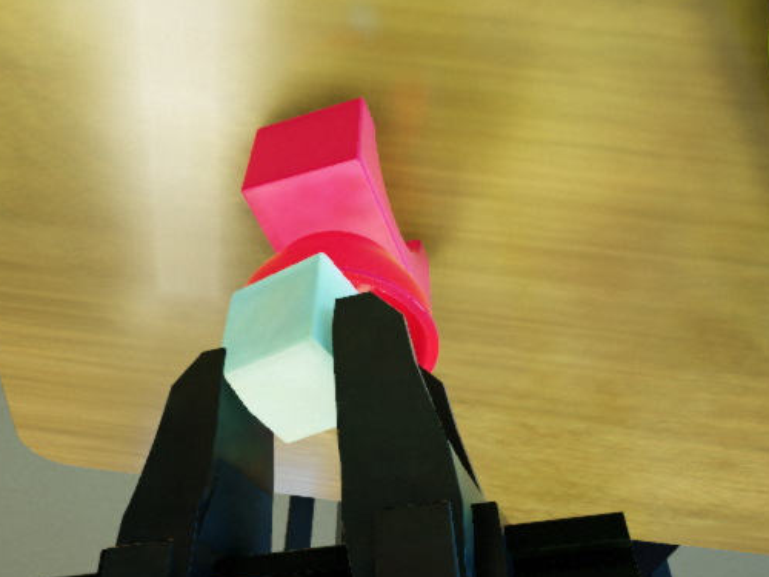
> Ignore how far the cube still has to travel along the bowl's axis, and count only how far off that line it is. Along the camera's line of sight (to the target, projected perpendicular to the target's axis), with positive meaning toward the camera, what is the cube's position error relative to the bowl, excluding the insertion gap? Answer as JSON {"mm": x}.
{"mm": 13}
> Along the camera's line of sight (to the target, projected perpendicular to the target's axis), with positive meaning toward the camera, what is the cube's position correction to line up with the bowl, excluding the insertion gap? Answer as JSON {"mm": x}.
{"mm": -13}
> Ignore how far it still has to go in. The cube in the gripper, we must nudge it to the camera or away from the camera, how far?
Away from the camera, 13 mm.
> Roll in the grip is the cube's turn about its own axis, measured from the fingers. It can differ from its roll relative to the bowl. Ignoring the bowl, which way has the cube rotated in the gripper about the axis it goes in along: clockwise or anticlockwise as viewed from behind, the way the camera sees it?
anticlockwise
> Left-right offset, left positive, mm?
6 mm
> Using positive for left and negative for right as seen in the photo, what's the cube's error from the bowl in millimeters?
+6 mm
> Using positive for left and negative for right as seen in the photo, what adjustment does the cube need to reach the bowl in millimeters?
-6 mm
